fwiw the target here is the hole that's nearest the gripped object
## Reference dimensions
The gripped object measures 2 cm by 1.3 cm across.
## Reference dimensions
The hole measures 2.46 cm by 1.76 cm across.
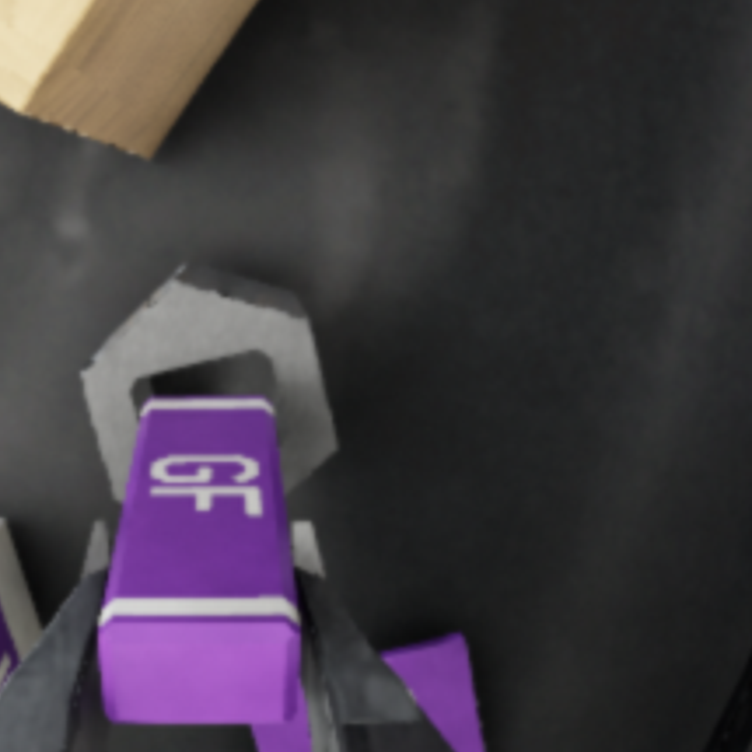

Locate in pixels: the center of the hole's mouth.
[209, 412]
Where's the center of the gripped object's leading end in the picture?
[208, 431]
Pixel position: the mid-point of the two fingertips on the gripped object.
[203, 611]
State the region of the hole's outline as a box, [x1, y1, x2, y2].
[126, 345, 291, 477]
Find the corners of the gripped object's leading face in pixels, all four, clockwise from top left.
[143, 393], [272, 392], [271, 468], [146, 469]
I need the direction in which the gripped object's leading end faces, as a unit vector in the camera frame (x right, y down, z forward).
[0.02, -0.36, 0.93]
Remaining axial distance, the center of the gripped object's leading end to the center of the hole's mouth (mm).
Unclear when looking along the axis: roughly 7 to 25 mm. A side view would settle it.
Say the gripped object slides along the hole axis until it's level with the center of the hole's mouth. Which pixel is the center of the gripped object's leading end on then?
[210, 414]
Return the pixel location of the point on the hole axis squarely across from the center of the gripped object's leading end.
[207, 430]
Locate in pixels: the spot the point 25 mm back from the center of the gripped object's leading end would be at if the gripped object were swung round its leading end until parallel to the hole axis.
[203, 477]
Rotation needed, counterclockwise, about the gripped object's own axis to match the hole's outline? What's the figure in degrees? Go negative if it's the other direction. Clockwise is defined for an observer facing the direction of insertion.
+13
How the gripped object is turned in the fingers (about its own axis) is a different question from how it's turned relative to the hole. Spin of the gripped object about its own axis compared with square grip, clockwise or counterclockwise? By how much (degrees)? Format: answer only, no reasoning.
1° clockwise
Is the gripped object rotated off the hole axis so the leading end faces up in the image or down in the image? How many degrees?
9° up
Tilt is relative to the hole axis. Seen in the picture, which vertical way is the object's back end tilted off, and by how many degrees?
Down, 9°
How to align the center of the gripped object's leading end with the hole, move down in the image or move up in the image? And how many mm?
0.3 mm up
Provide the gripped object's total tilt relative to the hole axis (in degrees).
9
